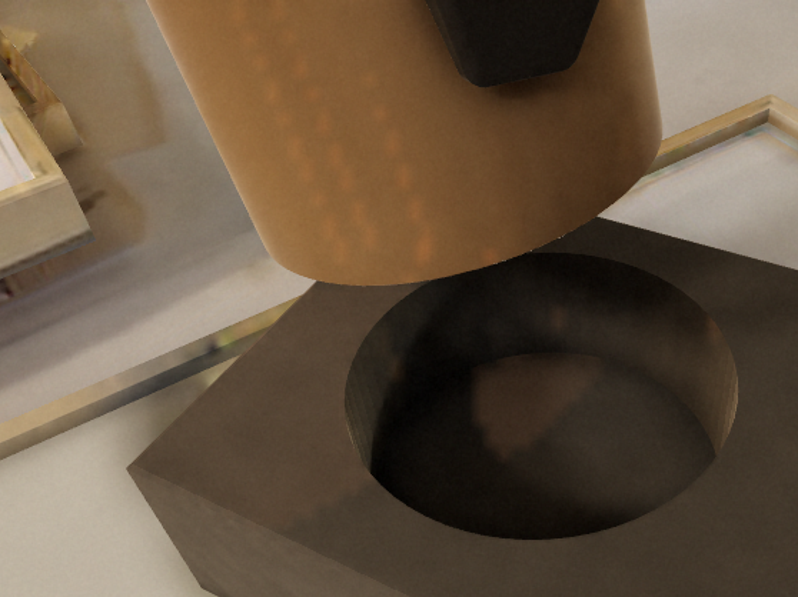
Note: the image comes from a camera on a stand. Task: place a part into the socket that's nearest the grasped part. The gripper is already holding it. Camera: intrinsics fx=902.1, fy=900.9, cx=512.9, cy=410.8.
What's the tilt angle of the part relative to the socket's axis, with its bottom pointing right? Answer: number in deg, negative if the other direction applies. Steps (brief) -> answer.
Bottom at (458, 171)
20 mm back along its center line: (422, 53)
If it were straight, that would be at (443, 57)
The difference has a component of 20.9 px left
At about 6.58 px/mm, that's 20.9 / 6.58 = 3.2 mm
Its top leans asin(3.2 / 20) = 9° that way, so its bottom points right
Answer: +9
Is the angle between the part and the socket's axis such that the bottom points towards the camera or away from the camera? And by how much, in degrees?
8° towards
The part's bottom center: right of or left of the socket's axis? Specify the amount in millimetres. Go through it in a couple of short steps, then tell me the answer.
Bottom at (458, 171), socket at (538, 375)
Gap along the axis ≈ 30.4 mm
Pushed straight in, it lands at (476, 307)
Its miss has a component of 54.6 px left
Scale that way ≈ 5.4 px/mm
Offset = 54.6 / 5.4 = 10.1 mm
Answer: 10.1 mm left
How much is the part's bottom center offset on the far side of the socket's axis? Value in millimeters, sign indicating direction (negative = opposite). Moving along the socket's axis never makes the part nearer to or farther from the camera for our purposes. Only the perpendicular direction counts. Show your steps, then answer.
Bottom at (458, 171), socket at (538, 375)
Gap along the axis ≈ 30.4 mm
Pushed straight in, it lands at (476, 307)
Its miss has a component of 74.5 px away from the camera
Scale that way ≈ 3.74 px/mm
Offset = 74.5 / 3.74 = 19.9 mm
Answer: +19.9
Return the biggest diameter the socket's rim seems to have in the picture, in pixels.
394
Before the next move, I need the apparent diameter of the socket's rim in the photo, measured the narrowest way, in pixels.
285
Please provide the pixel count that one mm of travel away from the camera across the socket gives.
4.1
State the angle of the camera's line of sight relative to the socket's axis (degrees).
44
